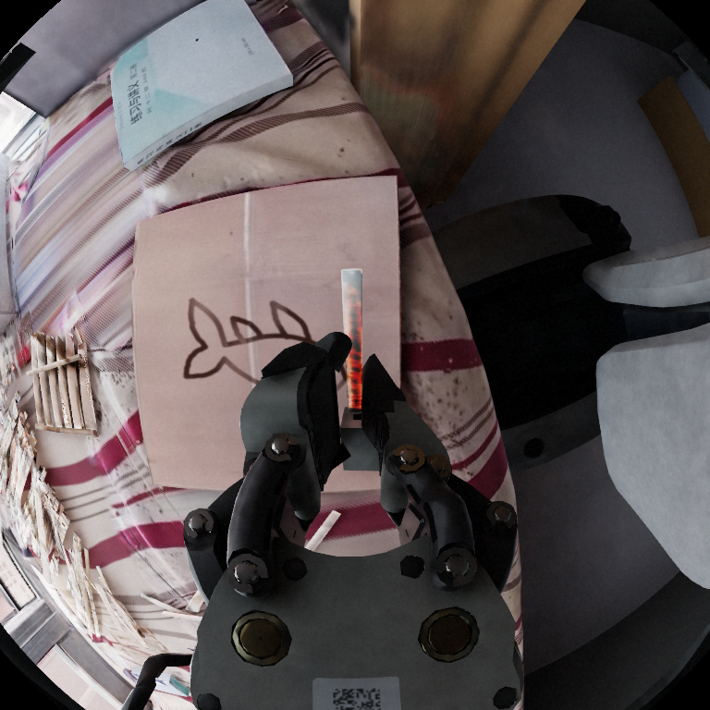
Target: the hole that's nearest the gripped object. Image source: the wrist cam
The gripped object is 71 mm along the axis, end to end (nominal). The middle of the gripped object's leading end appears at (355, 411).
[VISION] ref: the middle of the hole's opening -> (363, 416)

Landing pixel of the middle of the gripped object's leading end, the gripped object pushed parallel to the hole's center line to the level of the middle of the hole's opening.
(355, 414)

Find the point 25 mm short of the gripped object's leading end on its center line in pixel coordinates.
(354, 373)

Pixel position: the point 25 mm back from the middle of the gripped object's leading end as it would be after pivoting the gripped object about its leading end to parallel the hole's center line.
(352, 361)

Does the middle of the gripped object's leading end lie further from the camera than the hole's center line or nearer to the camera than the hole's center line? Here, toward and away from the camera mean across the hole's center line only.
Further

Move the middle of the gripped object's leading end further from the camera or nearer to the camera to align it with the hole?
Nearer

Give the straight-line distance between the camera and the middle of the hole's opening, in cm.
14.6 cm

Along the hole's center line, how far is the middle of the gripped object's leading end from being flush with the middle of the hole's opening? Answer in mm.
1.5 mm

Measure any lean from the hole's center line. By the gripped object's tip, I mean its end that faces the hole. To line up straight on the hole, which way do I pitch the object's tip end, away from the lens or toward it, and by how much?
Toward the lens, 20°

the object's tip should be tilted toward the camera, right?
yes

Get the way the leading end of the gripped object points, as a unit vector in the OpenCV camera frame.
[0.02, 0.74, 0.68]

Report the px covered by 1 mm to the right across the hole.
2.2
